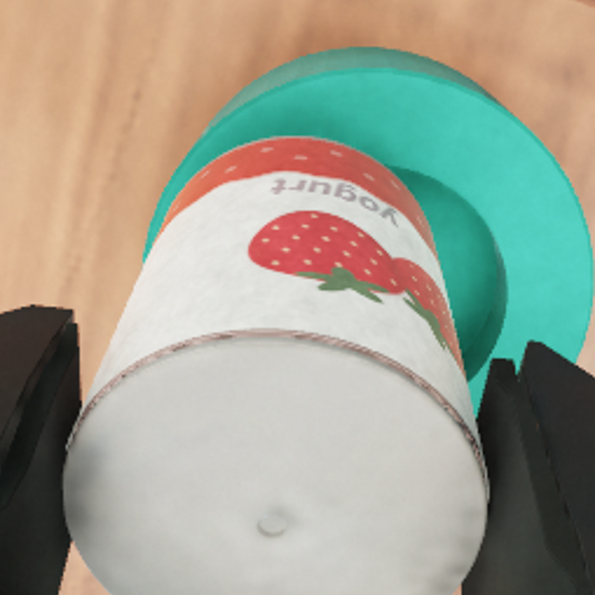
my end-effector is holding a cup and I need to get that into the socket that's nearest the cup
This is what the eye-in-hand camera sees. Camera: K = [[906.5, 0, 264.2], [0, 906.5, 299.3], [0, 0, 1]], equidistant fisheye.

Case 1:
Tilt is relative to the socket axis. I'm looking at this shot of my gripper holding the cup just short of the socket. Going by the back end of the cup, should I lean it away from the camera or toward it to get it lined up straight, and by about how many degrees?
Toward the camera, 6.7°

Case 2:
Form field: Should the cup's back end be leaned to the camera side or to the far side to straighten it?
The back end should be leaned 6.7° to the camera side.

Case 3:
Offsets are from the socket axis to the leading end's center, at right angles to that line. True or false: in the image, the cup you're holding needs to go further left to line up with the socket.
False

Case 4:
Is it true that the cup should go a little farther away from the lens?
Yes

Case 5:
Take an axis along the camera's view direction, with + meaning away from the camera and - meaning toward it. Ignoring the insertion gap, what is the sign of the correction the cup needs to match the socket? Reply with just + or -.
+

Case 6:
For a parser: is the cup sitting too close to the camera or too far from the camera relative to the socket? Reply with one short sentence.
It is too close to the camera.
